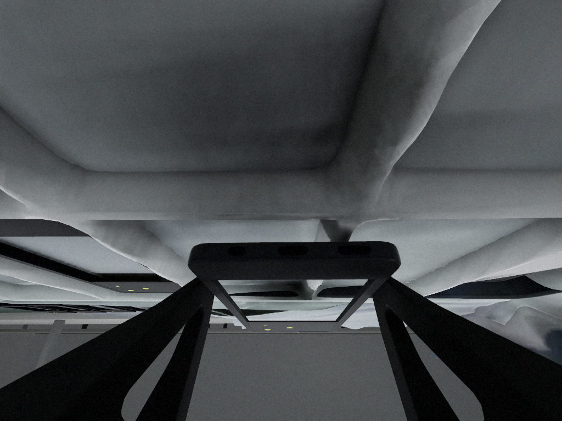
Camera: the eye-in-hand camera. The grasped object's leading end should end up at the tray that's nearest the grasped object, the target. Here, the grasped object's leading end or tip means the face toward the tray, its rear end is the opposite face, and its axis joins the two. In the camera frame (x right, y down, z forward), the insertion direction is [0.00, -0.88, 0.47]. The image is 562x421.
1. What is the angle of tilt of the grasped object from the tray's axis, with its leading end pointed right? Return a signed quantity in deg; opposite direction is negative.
0.4

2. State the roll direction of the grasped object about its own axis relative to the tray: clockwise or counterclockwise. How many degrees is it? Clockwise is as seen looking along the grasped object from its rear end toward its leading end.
Counterclockwise, 1.0°

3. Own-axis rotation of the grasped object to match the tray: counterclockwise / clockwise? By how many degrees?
Clockwise, 1.0°

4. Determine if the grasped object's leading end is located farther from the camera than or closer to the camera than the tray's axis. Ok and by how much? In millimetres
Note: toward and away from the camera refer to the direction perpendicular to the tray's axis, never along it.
Unclear from this view: somewhere between 9 mm closer and 3 mm farther. A closer look or another angle would help.

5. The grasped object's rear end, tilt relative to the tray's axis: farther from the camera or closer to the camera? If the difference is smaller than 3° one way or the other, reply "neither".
Closer

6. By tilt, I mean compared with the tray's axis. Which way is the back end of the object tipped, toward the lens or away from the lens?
Toward the lens

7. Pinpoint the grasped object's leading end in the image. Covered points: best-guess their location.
(292, 300)

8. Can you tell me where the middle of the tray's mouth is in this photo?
(244, 279)

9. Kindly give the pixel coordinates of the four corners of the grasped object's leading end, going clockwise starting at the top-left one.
(184, 242), (403, 240), (334, 323), (249, 323)

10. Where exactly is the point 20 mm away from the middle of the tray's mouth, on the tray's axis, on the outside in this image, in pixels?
(242, 313)

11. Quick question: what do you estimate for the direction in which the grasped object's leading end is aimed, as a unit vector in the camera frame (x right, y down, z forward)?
[0.01, -0.83, 0.56]

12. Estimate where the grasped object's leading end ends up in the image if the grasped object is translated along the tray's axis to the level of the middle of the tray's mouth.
(291, 280)
